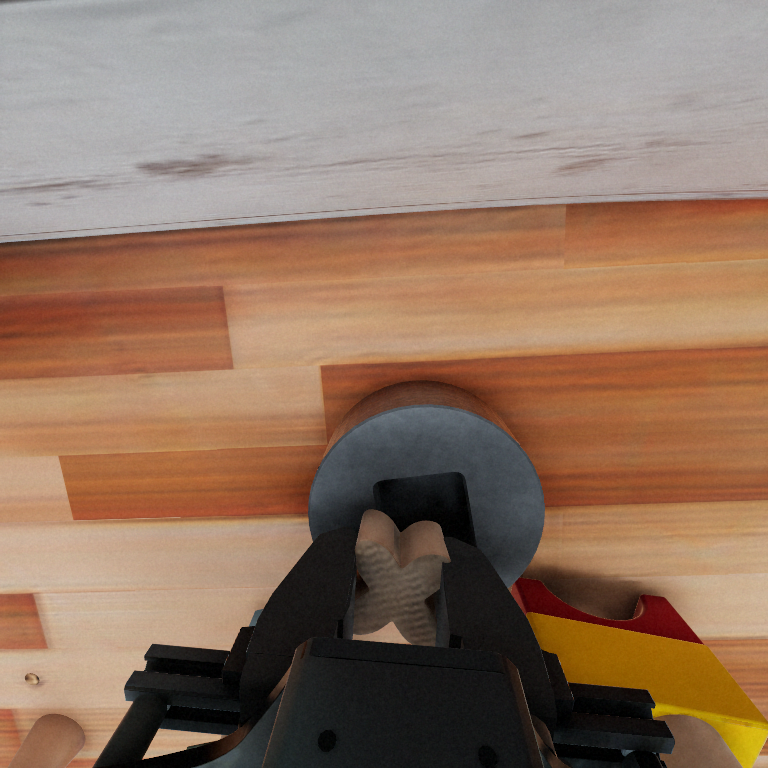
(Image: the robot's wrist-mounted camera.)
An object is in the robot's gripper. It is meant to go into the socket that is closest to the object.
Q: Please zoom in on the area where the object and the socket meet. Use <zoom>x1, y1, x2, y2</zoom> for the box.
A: <zoom>230, 410, 530, 710</zoom>
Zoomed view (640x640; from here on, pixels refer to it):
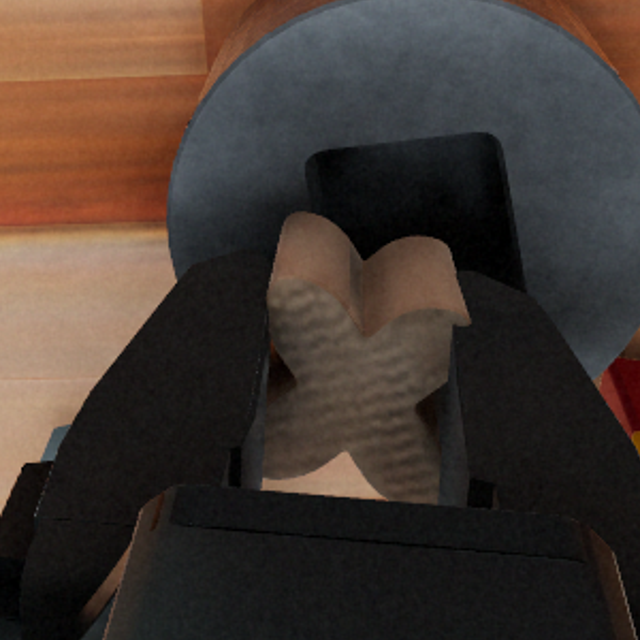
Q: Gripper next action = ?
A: Tilt the object's tail end 11.7° away from the camera, pivoting on its leading end. Turn it 19.1° counterclockwise, as seen from its tail end. Shift the object 9 mm right and 10 mm towards the camera. Then slide it straight in.
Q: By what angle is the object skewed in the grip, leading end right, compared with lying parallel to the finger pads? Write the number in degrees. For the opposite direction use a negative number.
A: -0.6
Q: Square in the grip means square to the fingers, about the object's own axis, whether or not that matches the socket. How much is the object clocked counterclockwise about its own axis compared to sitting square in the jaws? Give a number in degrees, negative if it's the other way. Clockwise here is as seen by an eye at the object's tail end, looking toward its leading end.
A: -5.5
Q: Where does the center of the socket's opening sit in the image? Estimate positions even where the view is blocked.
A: [416, 232]
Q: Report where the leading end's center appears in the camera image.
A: [356, 310]
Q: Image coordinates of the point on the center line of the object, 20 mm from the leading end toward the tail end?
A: [357, 377]
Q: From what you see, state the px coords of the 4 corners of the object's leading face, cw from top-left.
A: [285, 208], [457, 238], [427, 412], [256, 381]
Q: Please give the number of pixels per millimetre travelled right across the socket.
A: 6.9
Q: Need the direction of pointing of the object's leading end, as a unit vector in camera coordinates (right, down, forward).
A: [0.03, -0.03, 1.00]
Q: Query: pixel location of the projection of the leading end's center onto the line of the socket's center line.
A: [418, 243]
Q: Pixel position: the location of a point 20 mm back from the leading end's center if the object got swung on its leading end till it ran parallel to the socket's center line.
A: [355, 407]
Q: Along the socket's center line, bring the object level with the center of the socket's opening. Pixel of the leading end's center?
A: [356, 297]
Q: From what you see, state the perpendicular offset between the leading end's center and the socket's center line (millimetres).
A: 14 mm
